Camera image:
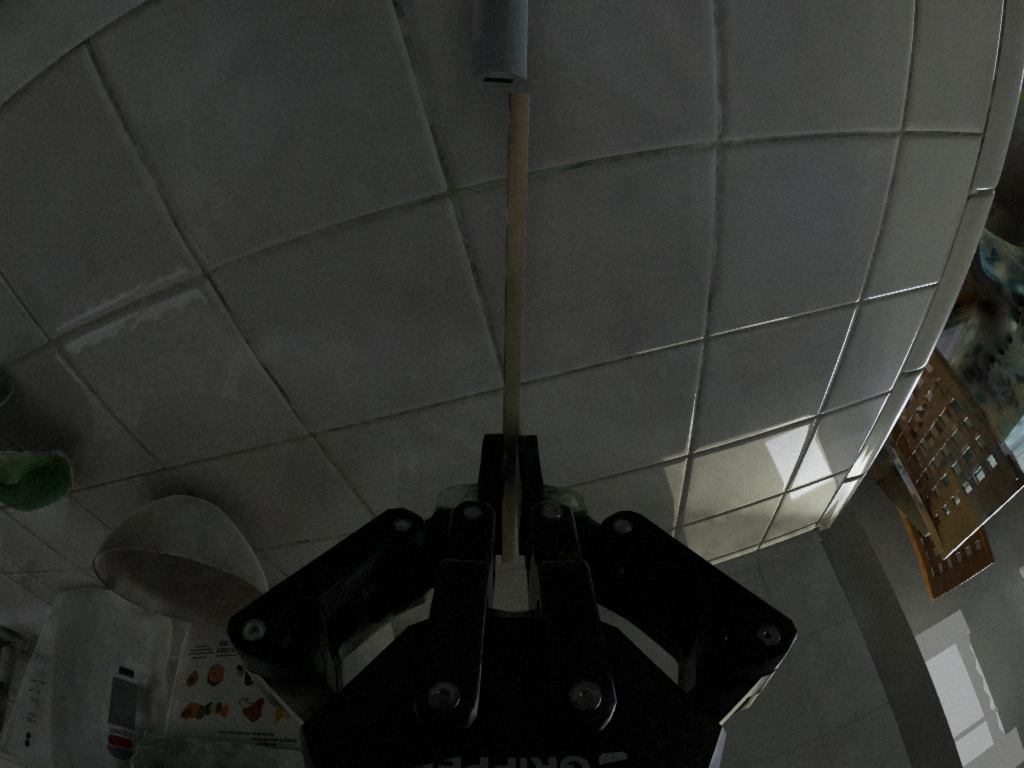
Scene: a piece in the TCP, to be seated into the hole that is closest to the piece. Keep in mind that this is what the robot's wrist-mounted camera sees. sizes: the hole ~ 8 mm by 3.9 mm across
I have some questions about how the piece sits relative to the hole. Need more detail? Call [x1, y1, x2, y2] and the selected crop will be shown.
[470, 50, 600, 180]
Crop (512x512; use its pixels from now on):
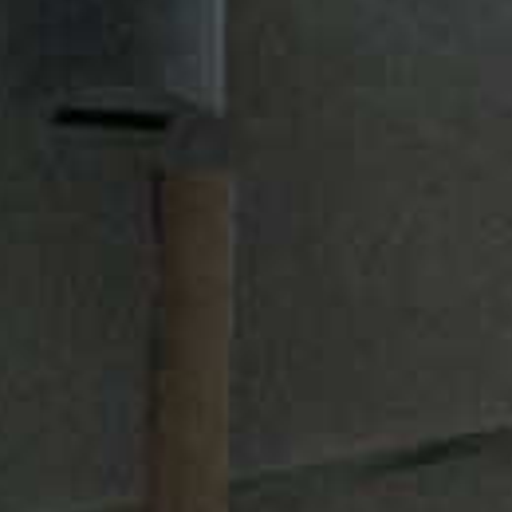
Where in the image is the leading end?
[194, 168]
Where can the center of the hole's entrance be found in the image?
[112, 119]
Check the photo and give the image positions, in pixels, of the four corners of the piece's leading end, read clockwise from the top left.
[152, 167], [157, 166], [236, 170], [229, 171]
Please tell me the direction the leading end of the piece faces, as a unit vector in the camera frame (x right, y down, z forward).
[0.02, -0.88, -0.47]
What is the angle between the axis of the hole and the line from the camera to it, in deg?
72 degrees
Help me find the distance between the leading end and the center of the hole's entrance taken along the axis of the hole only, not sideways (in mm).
4 mm
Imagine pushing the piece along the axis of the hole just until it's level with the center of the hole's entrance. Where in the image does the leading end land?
[195, 117]
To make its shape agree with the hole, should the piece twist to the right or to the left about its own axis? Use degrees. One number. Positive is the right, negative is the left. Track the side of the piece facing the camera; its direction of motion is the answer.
-6
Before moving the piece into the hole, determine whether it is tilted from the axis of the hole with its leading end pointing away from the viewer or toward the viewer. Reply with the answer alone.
Toward
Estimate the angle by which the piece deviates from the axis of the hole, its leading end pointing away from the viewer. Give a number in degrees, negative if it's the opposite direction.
-12
